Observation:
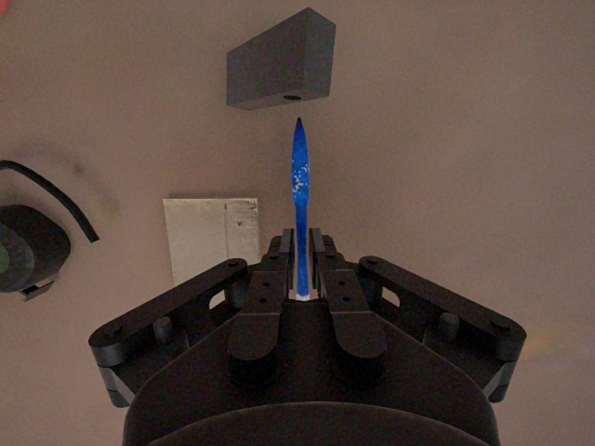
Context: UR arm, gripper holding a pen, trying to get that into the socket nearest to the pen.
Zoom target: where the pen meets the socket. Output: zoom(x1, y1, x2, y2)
zoom(240, 50, 360, 170)
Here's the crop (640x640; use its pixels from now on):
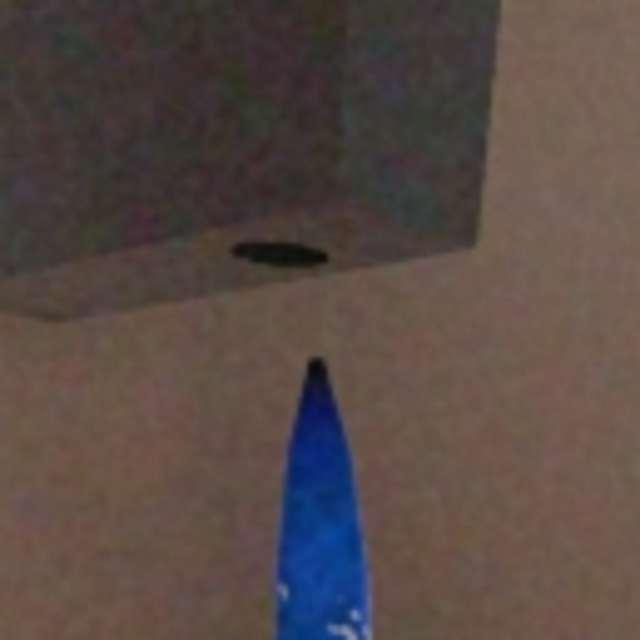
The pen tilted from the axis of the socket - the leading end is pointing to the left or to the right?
Left
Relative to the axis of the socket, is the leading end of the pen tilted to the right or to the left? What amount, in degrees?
Left, 5 degrees
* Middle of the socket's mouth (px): [279, 254]
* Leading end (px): [316, 357]
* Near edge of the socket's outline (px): [279, 241]
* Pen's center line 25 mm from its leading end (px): [320, 598]
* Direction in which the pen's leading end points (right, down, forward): [-0.02, -0.97, -0.25]
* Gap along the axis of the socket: 8 mm
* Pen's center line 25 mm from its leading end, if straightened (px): [299, 597]
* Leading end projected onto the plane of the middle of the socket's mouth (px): [322, 271]
